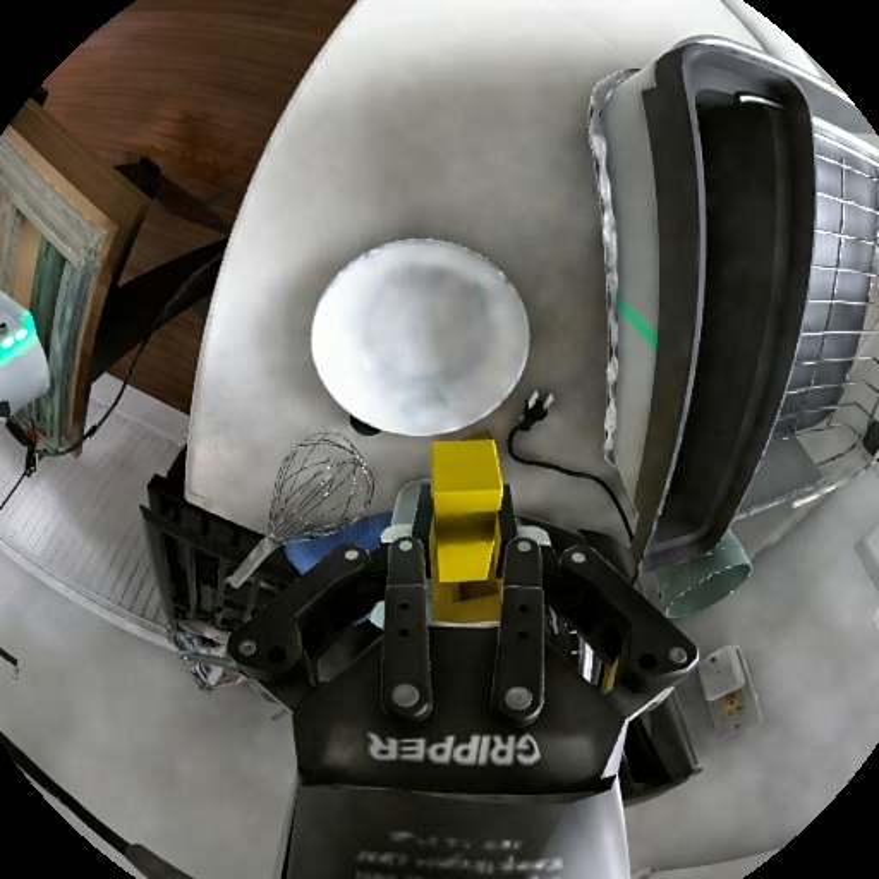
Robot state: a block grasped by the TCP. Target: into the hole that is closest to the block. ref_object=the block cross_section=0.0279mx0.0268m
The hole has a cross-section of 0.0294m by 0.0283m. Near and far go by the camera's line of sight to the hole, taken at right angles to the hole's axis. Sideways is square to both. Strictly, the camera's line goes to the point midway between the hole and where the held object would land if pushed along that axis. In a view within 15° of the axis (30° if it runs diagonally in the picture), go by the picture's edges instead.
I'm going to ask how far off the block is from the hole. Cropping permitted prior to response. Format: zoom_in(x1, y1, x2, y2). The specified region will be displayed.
zoom_in(280, 410, 520, 650)
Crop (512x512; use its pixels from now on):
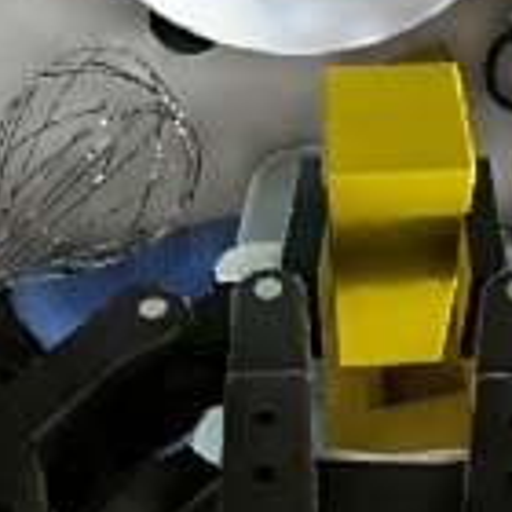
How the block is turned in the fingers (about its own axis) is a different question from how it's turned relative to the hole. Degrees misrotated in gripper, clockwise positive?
-5°
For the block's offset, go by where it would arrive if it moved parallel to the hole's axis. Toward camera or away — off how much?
2.0 mm away from the camera.
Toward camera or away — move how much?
2.0 mm toward the camera.
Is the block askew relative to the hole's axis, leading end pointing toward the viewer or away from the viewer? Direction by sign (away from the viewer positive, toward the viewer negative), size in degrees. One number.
17
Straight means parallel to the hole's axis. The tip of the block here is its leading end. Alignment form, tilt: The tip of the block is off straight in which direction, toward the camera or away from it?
The tip is off straight by 17° away from the camera.
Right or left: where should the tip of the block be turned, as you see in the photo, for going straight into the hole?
right
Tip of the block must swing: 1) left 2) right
2
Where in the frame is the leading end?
[386, 318]
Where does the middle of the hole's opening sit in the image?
[412, 355]
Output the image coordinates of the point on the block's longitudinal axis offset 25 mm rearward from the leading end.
[388, 272]
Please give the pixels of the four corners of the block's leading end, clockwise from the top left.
[334, 276], [431, 271], [441, 362], [337, 367]
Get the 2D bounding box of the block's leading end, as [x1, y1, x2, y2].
[334, 271, 441, 367]
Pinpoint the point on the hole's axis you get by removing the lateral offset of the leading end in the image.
[387, 324]
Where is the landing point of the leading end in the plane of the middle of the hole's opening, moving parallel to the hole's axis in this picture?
[410, 349]
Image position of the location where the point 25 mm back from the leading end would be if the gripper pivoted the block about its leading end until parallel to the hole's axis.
[348, 269]
